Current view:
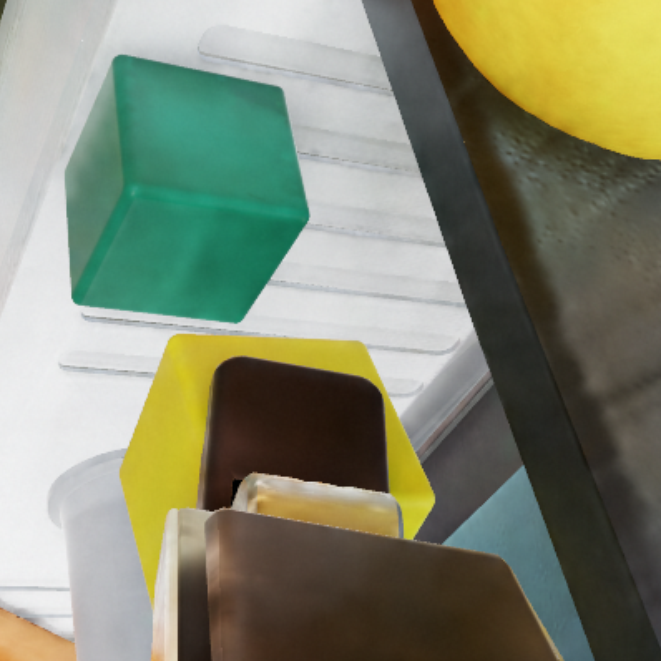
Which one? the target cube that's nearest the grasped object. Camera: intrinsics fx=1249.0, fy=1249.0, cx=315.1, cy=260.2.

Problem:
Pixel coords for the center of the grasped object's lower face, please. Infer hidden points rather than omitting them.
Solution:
(239, 404)
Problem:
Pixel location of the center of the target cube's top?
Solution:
(191, 265)
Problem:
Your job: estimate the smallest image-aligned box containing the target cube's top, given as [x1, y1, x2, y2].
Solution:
[71, 190, 315, 328]
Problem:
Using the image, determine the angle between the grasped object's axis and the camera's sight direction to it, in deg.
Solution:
52
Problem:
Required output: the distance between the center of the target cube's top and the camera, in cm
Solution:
19.4 cm
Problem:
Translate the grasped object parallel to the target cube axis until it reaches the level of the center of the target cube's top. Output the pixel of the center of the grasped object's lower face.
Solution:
(215, 263)
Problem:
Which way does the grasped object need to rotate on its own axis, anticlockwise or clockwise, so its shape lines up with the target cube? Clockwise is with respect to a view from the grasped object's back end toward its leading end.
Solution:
Clockwise
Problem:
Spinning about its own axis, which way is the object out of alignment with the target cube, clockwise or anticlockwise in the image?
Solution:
It's out anticlockwise.
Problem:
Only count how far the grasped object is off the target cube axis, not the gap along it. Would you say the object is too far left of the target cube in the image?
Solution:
No
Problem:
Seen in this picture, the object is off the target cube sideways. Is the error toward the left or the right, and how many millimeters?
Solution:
Toward the right, 3.7 mm
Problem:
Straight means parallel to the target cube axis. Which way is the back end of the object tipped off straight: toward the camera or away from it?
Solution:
The back end is tipped toward the camera.
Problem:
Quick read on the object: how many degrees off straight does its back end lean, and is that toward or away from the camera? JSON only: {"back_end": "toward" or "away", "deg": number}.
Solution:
{"back_end": "toward", "deg": 9}
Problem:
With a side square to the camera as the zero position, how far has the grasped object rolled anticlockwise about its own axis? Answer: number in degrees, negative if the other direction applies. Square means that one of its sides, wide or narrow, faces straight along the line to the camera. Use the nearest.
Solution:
-30
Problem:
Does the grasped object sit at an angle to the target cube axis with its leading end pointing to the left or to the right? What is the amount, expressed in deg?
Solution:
7° left
